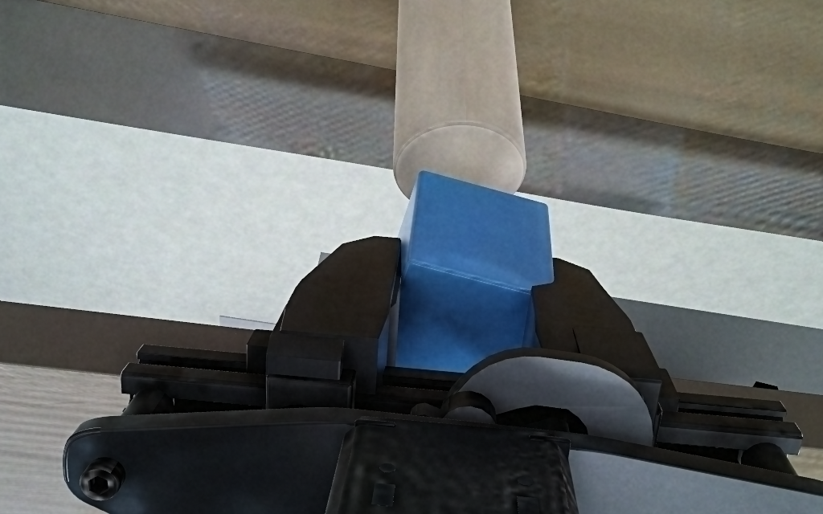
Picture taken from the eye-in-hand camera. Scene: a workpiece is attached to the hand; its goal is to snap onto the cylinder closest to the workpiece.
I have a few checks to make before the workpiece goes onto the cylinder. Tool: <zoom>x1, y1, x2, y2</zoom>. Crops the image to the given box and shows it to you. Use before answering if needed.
<zoom>290, 60, 660, 430</zoom>
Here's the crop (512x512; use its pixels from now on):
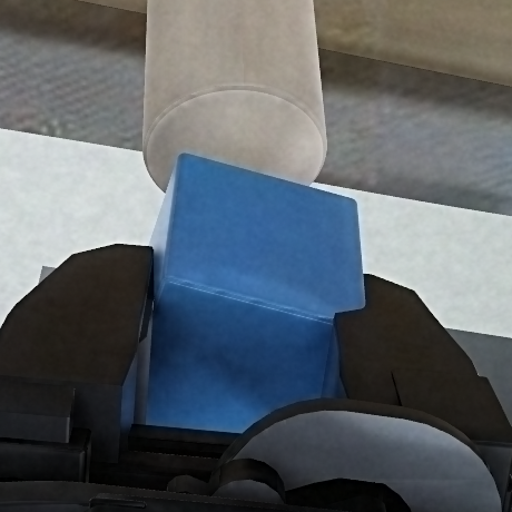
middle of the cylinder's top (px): (234, 156)
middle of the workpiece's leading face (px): (240, 249)
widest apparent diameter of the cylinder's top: 184 px
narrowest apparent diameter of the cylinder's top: 130 px
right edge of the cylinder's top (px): (327, 153)
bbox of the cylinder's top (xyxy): [143, 87, 327, 217]
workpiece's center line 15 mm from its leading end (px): (237, 312)
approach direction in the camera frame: [0.01, -0.77, 0.63]
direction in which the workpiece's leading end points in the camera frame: [0.08, -0.60, 0.79]
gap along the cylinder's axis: 20 mm
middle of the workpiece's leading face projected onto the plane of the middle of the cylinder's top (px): (237, 156)
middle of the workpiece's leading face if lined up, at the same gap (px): (237, 249)
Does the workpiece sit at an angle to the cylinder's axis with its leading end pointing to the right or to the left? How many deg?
right, 2.8°
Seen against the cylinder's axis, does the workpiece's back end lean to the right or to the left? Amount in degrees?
left, 2.8°
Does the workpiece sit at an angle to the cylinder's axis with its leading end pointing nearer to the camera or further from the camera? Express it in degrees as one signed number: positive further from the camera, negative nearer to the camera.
13.6
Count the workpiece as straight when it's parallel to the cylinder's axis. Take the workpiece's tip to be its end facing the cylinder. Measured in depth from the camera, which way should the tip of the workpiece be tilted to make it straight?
Toward the camera
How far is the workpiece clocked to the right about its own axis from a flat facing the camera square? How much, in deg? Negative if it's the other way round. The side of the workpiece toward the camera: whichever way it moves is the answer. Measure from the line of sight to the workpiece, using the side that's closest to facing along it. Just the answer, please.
15.0
